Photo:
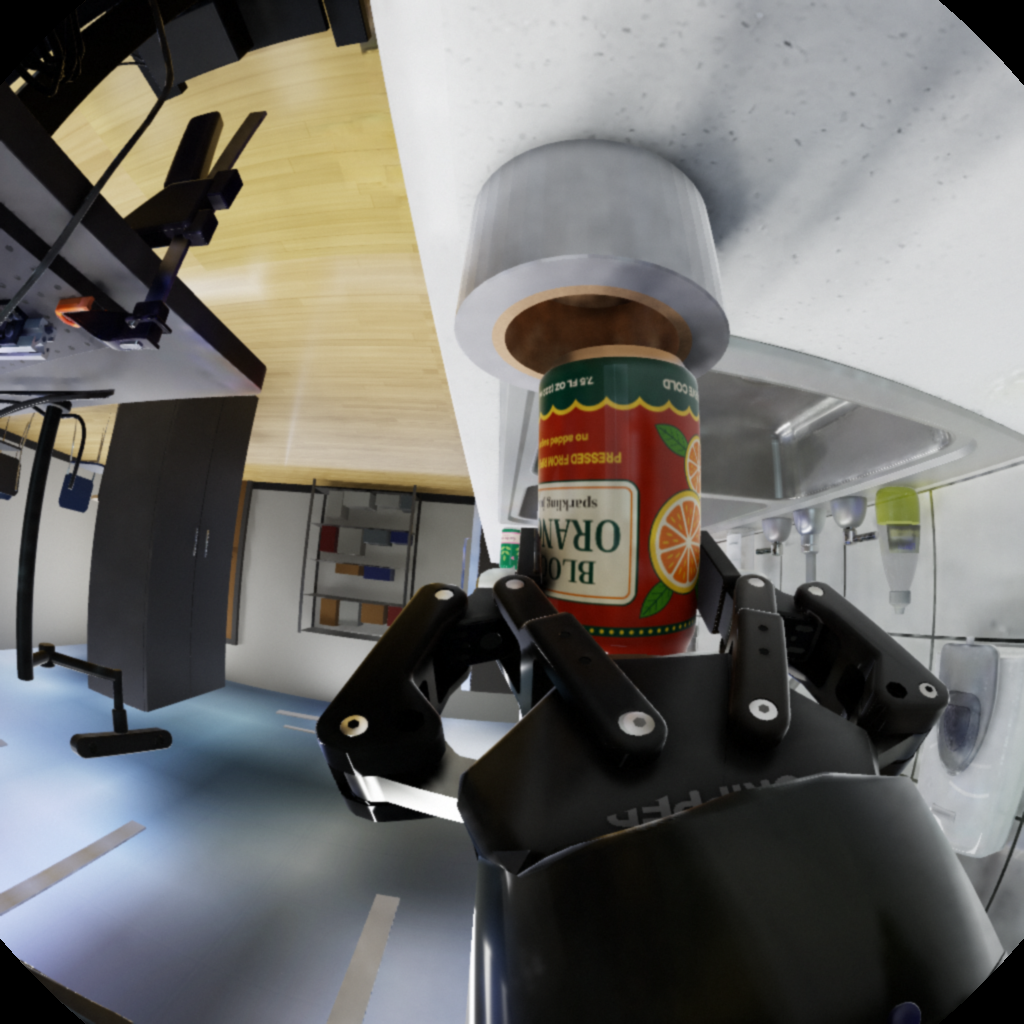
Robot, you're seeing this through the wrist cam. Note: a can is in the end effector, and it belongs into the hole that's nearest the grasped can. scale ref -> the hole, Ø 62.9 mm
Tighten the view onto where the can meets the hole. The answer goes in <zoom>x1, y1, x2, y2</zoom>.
<zoom>400, 270, 940, 810</zoom>
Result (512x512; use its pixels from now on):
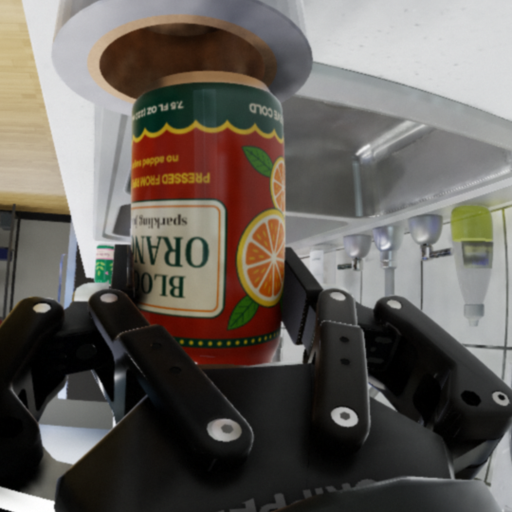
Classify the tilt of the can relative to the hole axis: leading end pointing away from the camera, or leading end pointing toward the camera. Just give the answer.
Toward
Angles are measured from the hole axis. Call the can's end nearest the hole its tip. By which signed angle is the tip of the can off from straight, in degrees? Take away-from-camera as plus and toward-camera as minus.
-9.6°
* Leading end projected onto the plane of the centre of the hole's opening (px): (206,79)
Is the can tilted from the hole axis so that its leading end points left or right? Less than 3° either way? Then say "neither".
neither
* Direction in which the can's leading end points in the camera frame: [0.02, -1.00, 0.00]
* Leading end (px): (206,91)
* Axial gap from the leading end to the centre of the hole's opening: 5 mm
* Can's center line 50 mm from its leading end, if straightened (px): (205,218)
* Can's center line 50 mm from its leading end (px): (208,221)
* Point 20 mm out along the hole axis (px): (181,119)
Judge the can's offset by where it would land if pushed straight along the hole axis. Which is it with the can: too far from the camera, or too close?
Too far from the camera, 6 mm.
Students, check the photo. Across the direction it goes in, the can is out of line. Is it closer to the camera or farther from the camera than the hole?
Farther
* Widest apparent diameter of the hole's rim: 165 px
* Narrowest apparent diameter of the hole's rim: 84 px
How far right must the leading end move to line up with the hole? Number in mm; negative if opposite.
-9
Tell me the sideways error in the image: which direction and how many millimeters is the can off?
Right, 9 mm
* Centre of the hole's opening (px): (182,71)
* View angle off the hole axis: 59.6°
